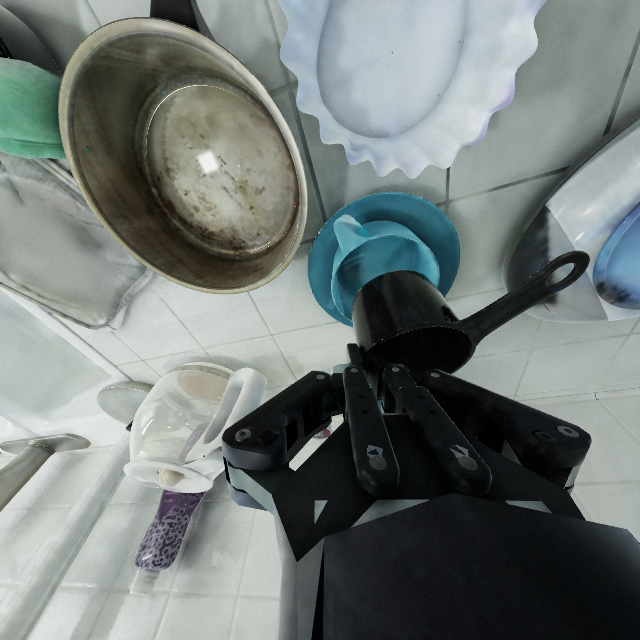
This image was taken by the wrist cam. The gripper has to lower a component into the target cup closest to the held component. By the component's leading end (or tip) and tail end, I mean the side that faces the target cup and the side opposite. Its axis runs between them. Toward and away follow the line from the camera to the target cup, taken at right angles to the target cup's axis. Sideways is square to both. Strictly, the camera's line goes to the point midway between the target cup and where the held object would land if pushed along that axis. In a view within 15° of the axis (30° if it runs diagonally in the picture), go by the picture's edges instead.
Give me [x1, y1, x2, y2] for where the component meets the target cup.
[280, 200, 480, 400]
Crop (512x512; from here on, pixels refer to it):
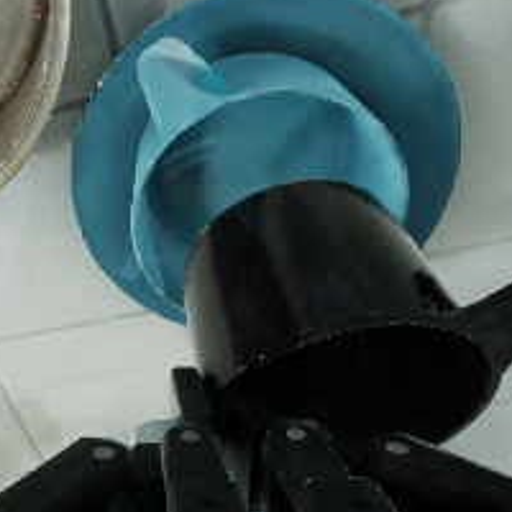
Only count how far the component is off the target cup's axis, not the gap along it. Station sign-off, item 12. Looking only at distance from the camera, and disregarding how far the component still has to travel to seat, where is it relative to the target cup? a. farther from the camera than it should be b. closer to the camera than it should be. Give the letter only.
a
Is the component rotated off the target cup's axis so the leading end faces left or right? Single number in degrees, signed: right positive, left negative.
-2.5
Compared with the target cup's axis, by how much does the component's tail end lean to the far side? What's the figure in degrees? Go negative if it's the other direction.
+9.8
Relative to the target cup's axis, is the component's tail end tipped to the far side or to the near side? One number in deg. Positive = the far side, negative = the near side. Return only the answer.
+9.8
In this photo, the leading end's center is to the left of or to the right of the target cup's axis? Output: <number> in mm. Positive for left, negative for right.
-1.8
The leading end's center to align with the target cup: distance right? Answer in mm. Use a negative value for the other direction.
-1.8
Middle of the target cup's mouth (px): x=266, y=223
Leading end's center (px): x=284, y=262
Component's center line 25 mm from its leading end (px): x=307, y=317
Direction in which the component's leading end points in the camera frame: [-0.07, -0.72, 0.69]
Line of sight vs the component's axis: 46.5°
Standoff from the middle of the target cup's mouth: 14.8 mm
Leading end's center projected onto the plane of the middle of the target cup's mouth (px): x=277, y=238
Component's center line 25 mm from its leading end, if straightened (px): x=300, y=309
